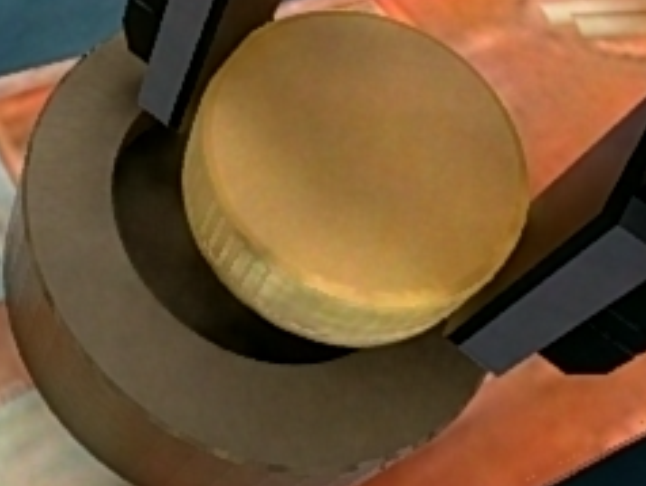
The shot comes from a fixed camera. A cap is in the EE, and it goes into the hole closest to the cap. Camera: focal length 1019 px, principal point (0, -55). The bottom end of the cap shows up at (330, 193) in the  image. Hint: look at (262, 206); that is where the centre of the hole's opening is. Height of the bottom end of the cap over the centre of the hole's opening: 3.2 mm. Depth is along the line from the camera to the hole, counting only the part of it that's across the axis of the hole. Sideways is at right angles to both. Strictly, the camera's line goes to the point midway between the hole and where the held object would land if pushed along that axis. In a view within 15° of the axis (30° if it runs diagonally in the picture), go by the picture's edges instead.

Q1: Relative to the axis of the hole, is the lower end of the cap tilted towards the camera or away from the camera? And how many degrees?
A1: Away, 9 degrees
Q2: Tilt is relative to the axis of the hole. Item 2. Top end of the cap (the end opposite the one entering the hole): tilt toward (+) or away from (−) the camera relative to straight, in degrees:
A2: 9°
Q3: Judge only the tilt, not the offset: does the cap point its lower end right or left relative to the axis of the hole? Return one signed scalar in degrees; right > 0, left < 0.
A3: +2
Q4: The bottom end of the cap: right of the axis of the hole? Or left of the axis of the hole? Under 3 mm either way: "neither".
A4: Right
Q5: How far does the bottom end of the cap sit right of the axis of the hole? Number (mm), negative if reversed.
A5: +5.9
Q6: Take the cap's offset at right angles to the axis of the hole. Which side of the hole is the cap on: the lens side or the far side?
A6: the far side
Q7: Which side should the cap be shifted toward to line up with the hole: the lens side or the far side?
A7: the lens side
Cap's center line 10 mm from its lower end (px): (348, 165)
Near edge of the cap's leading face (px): (249, 308)
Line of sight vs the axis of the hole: 32 degrees
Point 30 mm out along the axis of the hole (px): (340, 91)
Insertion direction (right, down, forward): [-0.10, 0.63, 0.77]
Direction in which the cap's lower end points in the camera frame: [0.03, 0.56, 0.83]
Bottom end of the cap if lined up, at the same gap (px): (269, 196)
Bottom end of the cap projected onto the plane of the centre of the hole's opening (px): (322, 203)
